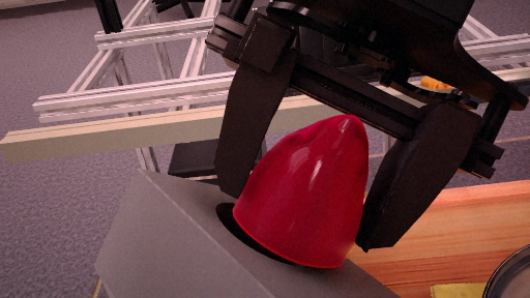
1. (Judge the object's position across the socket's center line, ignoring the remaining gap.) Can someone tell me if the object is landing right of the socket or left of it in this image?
It's landing right of it.
